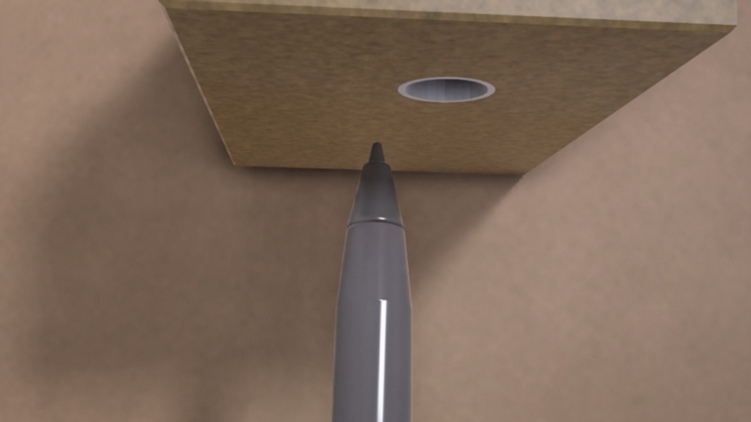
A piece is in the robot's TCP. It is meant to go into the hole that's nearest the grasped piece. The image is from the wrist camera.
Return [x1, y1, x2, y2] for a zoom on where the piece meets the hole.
[170, 62, 530, 422]
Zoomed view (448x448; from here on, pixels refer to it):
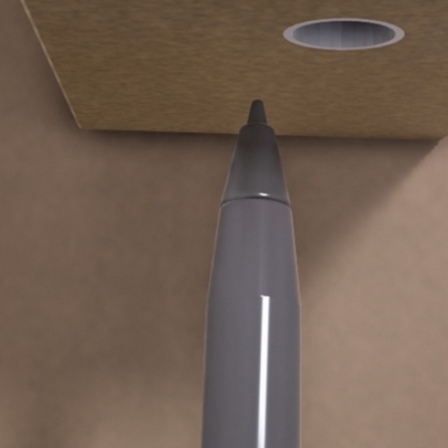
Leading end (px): [257, 99]
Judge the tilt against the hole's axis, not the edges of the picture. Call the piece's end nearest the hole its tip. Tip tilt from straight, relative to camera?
13° away from the camera.
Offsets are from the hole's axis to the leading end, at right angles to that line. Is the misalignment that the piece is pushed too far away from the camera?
Yes
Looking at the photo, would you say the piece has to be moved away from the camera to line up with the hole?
No
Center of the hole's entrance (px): [343, 34]
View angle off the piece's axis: 66°
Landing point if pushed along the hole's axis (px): [258, 46]
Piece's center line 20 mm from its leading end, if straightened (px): [253, 293]
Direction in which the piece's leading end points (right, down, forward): [0.02, -0.94, 0.34]
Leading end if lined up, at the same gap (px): [343, 89]
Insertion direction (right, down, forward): [0.02, -0.99, 0.13]
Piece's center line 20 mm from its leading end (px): [254, 287]
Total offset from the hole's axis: 10.0 mm
